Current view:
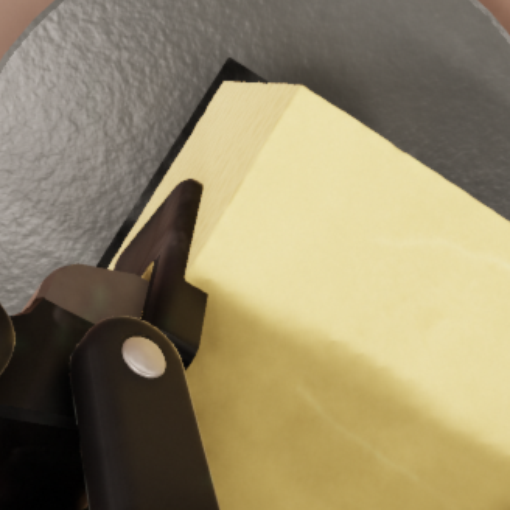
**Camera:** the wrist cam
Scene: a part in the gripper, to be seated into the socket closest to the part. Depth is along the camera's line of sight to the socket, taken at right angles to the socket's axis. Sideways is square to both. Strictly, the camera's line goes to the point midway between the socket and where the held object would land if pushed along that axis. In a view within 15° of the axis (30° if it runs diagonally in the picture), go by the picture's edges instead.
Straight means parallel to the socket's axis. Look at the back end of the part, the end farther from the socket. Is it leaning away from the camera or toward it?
Toward it
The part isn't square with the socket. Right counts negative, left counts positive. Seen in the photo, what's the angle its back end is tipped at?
-8°
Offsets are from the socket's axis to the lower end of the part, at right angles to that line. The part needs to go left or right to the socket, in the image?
Right
